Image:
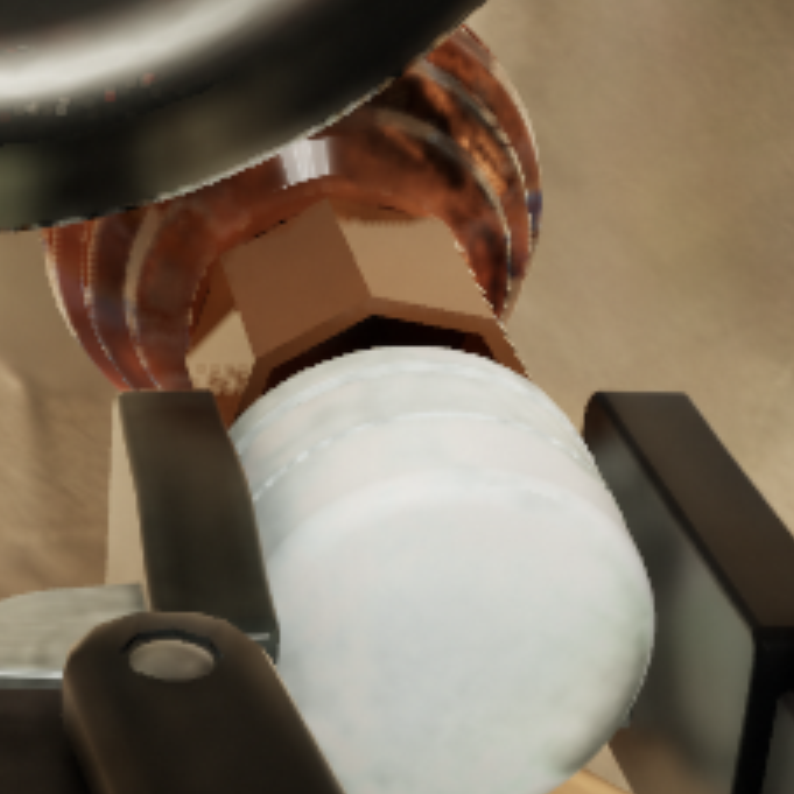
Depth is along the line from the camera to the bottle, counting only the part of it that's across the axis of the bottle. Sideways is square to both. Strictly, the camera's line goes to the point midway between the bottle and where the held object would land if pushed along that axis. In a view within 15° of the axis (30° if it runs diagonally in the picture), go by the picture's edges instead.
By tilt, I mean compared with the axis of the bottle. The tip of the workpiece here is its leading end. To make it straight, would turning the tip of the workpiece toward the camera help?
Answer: Yes
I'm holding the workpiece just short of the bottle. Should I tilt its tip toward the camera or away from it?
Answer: Toward the camera.
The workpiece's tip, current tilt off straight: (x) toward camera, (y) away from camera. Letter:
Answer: y
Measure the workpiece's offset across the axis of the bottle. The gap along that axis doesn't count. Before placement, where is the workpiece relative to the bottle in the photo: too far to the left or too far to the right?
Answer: It's too far to the left.
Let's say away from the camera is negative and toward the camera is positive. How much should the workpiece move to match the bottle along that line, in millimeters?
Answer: +4.6 mm
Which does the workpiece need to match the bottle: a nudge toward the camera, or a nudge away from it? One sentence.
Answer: It needs a nudge toward the camera.
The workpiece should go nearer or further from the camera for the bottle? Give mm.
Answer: Nearer, 4.6 mm.
